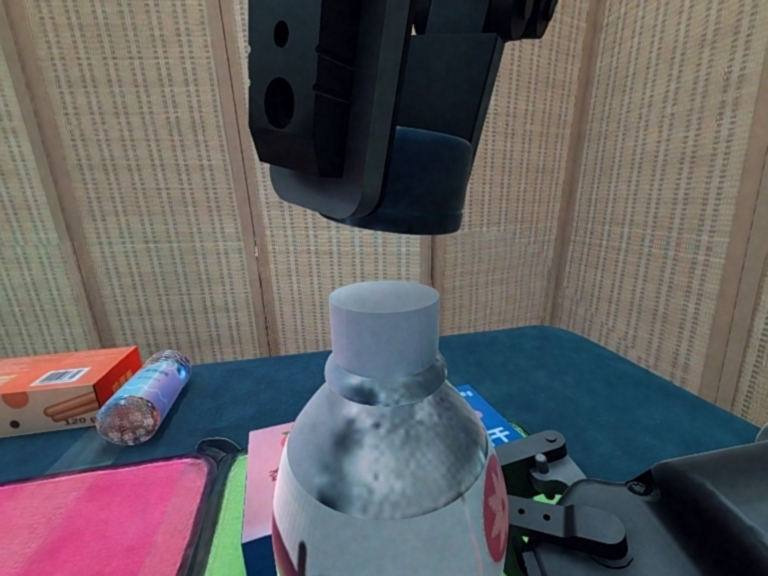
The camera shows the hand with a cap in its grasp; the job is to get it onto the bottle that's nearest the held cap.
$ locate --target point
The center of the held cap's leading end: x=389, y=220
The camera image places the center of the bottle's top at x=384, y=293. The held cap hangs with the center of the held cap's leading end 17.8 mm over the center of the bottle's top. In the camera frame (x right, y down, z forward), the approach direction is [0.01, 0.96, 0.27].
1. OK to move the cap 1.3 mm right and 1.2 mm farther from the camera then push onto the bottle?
Not yet. That move goes the wrong way. Tilt the cap's rear end 7° left and 5° farther from the camera, pivoting on its bottom. Shift the cap 1.3 mm left and 1.2 mm farther from the camera. Then guide it straight on.
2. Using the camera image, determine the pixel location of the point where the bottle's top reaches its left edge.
x=329, y=293
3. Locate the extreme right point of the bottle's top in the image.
x=439, y=293
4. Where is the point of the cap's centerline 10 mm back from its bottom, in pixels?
x=394, y=173
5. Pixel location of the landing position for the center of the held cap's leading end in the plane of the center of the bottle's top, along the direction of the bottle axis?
x=389, y=294
